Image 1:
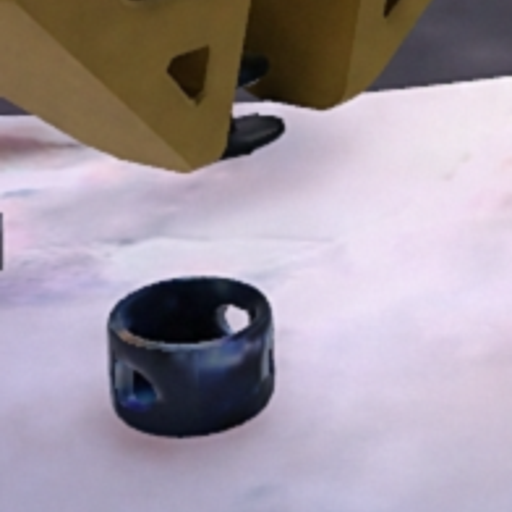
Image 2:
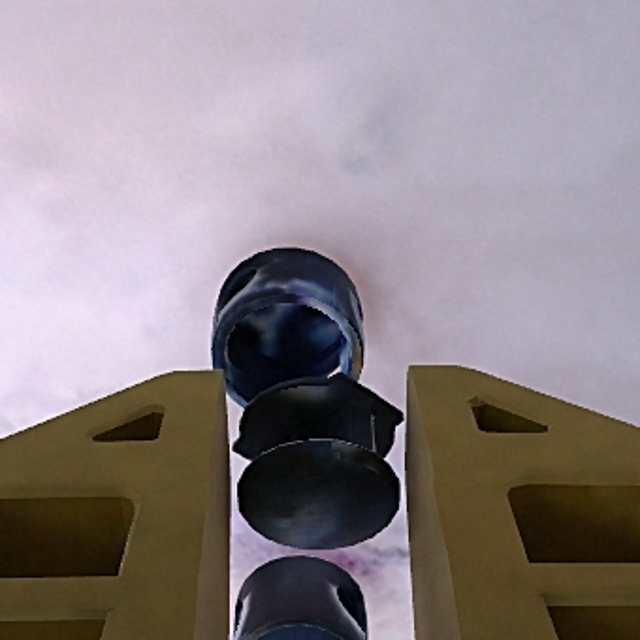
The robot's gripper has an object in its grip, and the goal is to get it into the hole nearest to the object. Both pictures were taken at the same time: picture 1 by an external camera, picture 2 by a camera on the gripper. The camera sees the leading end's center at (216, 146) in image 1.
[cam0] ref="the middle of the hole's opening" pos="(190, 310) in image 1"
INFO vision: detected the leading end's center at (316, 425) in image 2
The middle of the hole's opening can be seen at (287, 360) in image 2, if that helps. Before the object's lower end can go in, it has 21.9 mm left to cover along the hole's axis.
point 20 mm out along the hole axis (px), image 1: (181, 131)
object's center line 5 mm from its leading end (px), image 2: (318, 477)
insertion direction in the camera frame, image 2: [0.03, -0.35, 0.94]
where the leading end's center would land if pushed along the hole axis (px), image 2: (315, 290)
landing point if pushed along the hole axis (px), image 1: (224, 348)
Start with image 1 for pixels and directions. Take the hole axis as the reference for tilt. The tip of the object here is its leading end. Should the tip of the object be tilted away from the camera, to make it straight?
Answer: Yes
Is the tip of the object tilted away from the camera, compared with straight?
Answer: No
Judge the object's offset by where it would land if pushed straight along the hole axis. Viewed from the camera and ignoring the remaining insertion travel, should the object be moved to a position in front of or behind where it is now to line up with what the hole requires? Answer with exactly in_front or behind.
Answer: behind
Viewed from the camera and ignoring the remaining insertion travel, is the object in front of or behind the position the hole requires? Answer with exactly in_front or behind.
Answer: in_front
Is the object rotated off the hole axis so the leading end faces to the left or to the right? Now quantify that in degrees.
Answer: right, 10°
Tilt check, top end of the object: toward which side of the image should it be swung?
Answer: Right
